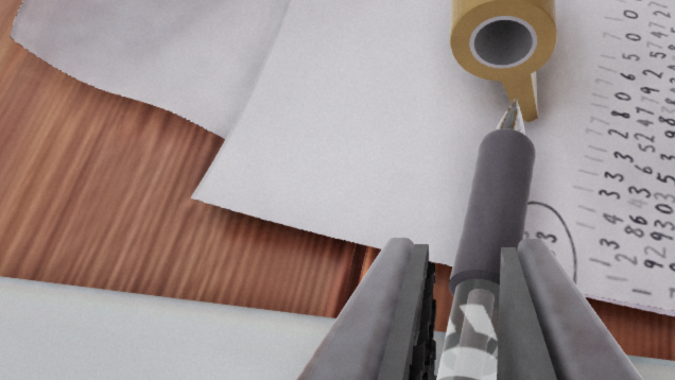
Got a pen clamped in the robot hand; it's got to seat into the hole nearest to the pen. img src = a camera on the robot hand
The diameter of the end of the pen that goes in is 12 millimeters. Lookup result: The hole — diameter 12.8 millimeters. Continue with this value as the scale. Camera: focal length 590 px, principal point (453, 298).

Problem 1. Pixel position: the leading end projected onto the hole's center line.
(503, 78)
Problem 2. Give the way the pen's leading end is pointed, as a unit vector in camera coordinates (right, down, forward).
[0.17, -0.82, 0.55]
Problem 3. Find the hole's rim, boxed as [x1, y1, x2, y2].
[474, 19, 532, 65]
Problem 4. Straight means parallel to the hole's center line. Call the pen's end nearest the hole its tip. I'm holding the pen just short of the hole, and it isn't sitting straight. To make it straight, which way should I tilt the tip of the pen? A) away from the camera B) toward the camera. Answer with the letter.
B
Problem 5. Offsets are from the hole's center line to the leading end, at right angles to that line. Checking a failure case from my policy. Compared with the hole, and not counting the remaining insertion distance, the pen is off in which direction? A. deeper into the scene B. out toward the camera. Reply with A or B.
A
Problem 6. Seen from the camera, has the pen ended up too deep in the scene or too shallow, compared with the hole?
Too deep
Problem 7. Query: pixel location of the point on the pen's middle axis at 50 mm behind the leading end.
(484, 279)
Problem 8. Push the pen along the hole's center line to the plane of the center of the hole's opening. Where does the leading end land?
(515, 66)
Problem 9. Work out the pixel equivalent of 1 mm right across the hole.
4.6
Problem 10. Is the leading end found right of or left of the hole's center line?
right
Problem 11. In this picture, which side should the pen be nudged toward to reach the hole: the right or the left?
It should be nudged toward the left.
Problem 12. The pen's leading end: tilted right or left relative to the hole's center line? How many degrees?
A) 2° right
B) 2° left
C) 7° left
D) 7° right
D
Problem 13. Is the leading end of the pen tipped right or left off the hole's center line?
right
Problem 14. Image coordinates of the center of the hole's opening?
(503, 43)
